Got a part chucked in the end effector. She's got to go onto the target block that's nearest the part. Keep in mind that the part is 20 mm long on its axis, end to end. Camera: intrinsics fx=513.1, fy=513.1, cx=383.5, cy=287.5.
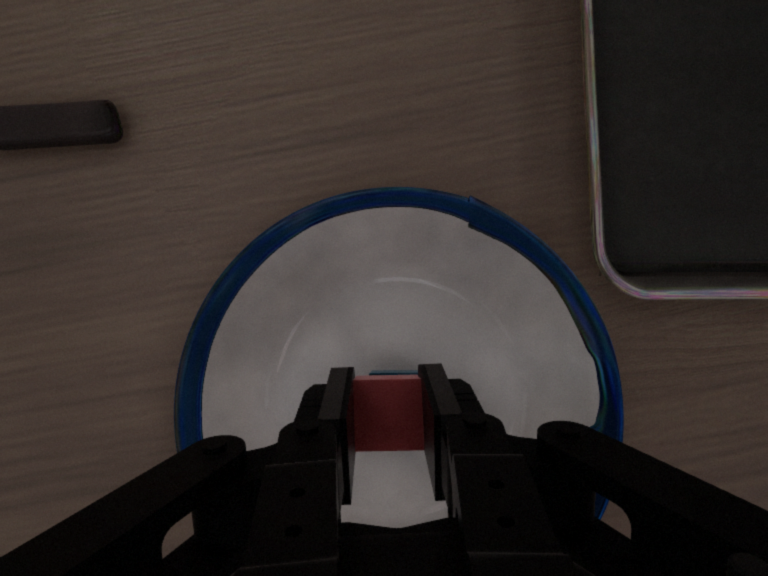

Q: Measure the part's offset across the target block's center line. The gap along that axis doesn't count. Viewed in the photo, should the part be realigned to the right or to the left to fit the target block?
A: Right
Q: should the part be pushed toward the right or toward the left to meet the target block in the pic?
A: toward the right
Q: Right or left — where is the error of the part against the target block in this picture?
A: Left
